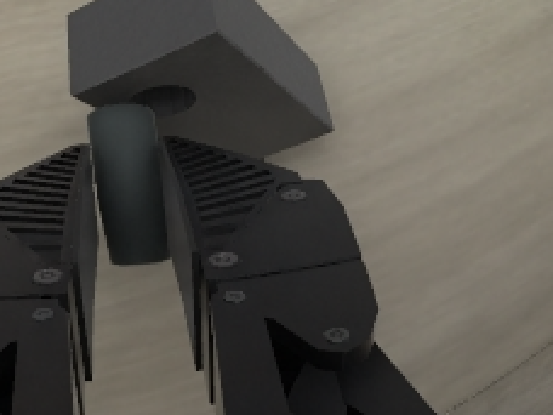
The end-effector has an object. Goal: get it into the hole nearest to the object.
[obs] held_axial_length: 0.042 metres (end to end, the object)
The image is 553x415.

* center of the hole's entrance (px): [161, 102]
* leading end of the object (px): [119, 111]
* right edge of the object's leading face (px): [153, 108]
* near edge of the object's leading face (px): [117, 102]
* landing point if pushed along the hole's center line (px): [118, 101]

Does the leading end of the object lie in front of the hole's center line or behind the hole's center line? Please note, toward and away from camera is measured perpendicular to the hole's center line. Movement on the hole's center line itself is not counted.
in front

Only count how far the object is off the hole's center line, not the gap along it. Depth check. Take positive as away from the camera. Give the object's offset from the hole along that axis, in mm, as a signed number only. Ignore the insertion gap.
-3

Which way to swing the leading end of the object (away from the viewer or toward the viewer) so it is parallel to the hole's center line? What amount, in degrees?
away, 11°
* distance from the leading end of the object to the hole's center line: 12 mm
